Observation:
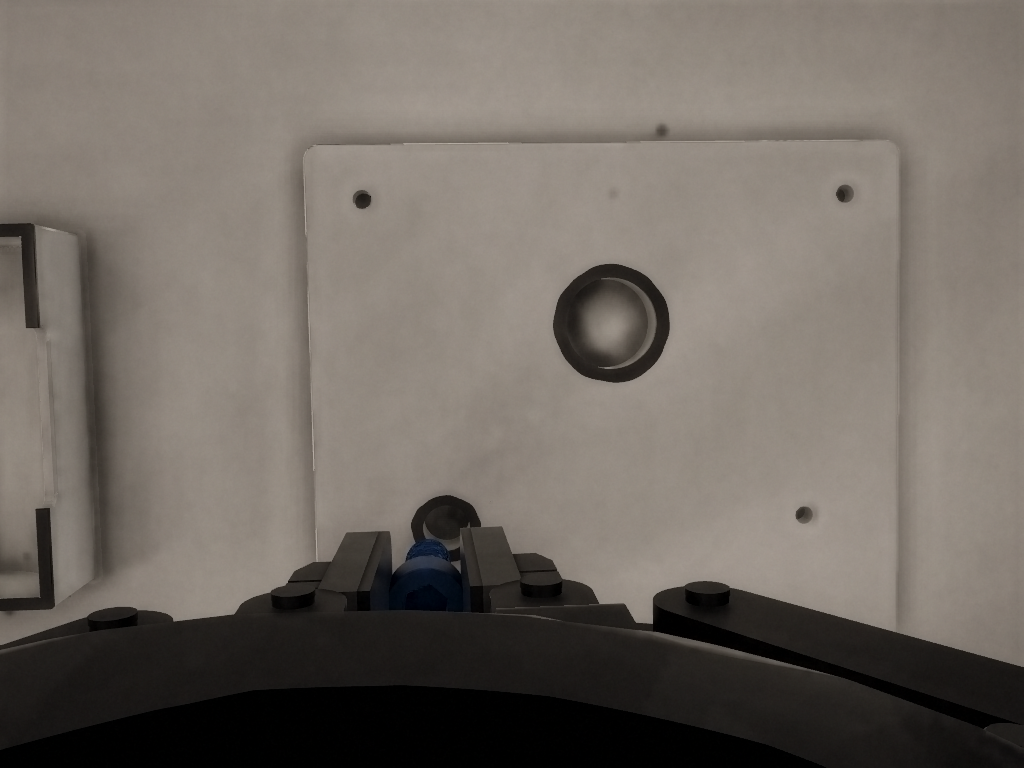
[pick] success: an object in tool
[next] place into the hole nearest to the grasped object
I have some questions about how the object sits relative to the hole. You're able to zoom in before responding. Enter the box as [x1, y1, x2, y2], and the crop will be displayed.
[310, 500, 500, 690]
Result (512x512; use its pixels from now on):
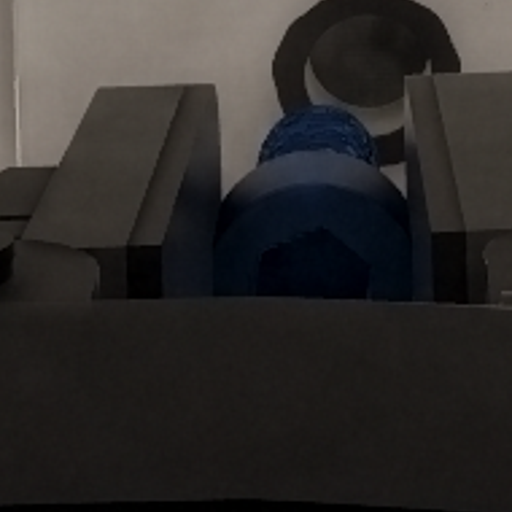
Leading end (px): (319, 163)
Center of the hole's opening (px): (368, 77)
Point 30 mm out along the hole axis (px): (365, 188)
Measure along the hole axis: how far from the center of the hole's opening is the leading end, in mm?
Unclear when looking along the axis: roughly 0 to 12 mm. A side view would settle it.
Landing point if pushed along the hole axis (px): (320, 146)
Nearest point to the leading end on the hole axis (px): (367, 92)
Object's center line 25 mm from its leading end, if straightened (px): (308, 270)
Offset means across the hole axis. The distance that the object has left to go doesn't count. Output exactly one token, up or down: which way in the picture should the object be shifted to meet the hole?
up
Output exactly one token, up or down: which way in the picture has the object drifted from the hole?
down
